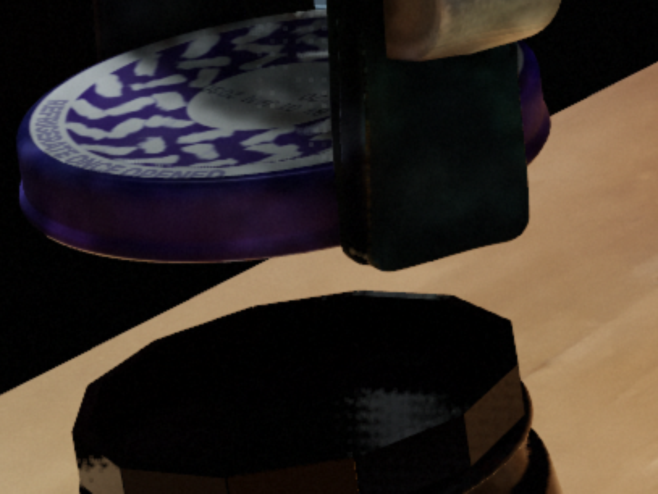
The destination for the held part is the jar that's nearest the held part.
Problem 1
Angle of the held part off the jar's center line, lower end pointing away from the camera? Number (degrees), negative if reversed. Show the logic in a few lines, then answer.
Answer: If it were straight, the held part would be seen about 74° from end-on
It's seen about 70° from end-on
Its top leans 74 - 70 = 4° nearer to the camera, so its lower end points further from the camera
So: 4

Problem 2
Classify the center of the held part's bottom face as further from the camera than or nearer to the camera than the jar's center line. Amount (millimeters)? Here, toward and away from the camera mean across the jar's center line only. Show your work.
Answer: Lower end at (289, 155), jar at (298, 374)
Gap along the axis ≈ 33.8 mm
Pushed straight on, it lands at (326, 401)
Its miss has a component of 32.0 px nearer to the camera
Scale that way ≈ 2.87 px/mm
Offset = 32.0 / 2.87 = 11.1 mm
So: nearer, 11.1 mm

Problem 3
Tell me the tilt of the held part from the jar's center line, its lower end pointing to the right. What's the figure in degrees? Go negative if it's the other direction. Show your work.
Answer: Lower end at (289, 155)
10 mm back along its center line: (279, 81)
If it were straight, that would be at (278, 80)
The difference has a component of 1.0 px to the right
At about 7.98 px/mm, that's 1.0 / 7.98 = 0.1 mm
Its top leans asin(0.1 / 10) = 1° that way, so its lower end points to the left
So: -1

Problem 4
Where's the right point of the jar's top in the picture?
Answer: (518, 333)

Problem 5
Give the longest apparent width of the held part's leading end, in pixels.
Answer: 537 px

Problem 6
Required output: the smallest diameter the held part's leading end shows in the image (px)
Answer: 180 px

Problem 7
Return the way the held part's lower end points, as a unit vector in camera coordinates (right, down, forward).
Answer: [0.09, 0.97, 0.23]

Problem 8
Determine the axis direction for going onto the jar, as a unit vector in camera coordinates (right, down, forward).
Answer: [0.12, 0.98, 0.18]

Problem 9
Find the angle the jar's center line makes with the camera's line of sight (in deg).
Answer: 68 degrees
